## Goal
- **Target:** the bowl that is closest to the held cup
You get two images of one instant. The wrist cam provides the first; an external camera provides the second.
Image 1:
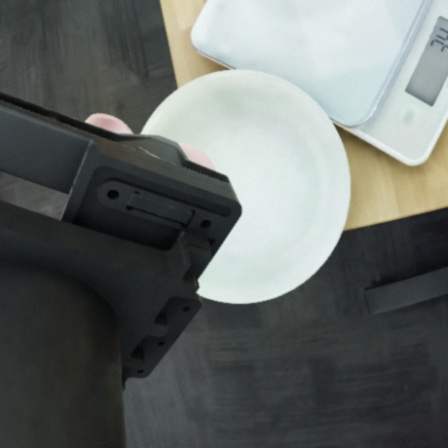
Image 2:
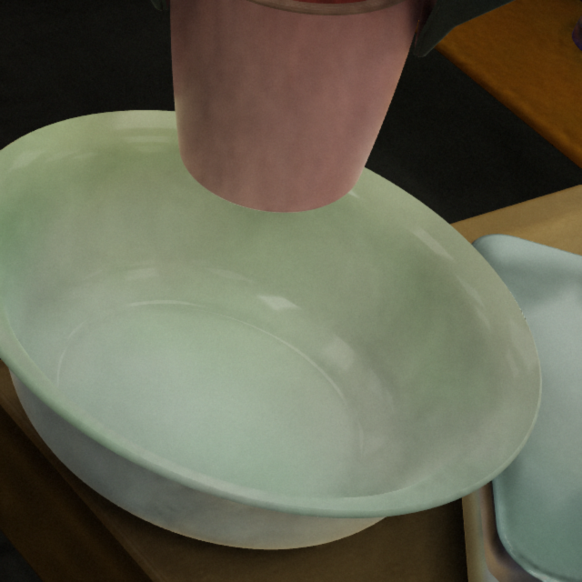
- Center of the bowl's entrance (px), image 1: (228,187)
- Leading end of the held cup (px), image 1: (184,181)
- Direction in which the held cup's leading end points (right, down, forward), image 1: [0.43, -0.17, 0.89]
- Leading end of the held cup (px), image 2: (270,157)
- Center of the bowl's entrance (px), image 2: (258,288)
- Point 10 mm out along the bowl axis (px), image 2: (270,258)
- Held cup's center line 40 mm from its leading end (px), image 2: (290,27)
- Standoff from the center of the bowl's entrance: 0.0277 m
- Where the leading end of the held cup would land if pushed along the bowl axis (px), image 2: (238,240)
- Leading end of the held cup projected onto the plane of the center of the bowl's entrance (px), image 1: (202,181)

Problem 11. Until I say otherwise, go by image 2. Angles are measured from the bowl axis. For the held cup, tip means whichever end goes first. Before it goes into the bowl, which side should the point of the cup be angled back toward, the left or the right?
It should be angled back toward the left.

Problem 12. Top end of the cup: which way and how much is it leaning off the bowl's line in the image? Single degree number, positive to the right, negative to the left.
-9°

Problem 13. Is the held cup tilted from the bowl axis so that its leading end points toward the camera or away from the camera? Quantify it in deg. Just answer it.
Away, 6 degrees

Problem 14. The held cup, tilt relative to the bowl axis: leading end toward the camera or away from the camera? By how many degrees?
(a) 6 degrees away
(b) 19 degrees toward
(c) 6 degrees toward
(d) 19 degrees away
a

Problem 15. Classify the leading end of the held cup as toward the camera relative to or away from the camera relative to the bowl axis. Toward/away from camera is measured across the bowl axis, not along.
Away

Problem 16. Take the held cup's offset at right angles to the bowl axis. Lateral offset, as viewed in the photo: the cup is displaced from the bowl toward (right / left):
Left

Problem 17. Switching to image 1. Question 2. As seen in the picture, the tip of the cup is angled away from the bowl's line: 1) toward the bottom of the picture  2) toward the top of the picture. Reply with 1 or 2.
2

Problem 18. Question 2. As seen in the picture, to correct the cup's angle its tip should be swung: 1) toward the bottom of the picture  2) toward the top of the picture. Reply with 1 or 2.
1

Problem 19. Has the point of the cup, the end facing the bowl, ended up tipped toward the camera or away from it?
Toward the camera
